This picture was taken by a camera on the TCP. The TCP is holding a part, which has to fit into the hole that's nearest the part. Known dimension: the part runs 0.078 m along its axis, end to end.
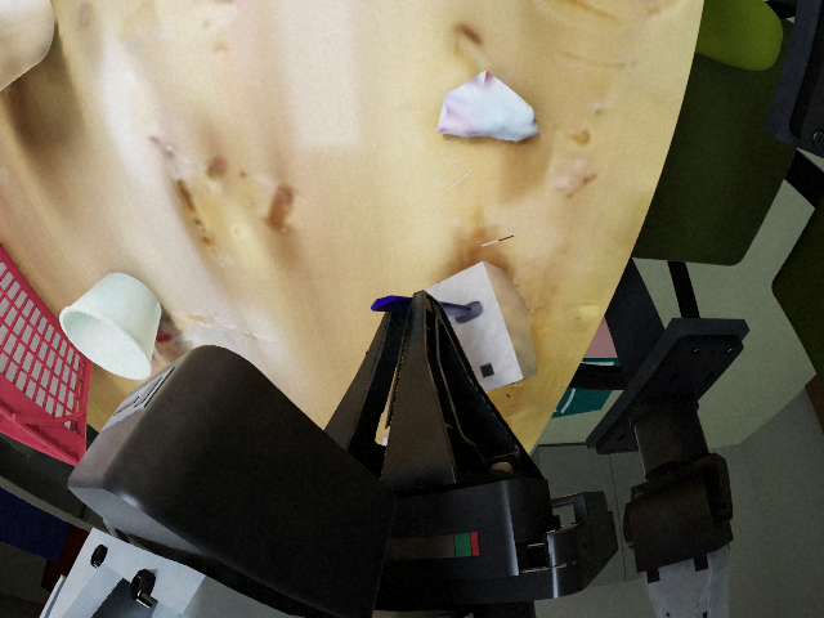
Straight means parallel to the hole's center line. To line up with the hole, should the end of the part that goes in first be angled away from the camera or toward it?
toward
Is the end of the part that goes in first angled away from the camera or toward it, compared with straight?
away
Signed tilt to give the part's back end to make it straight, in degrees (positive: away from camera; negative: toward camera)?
+4°
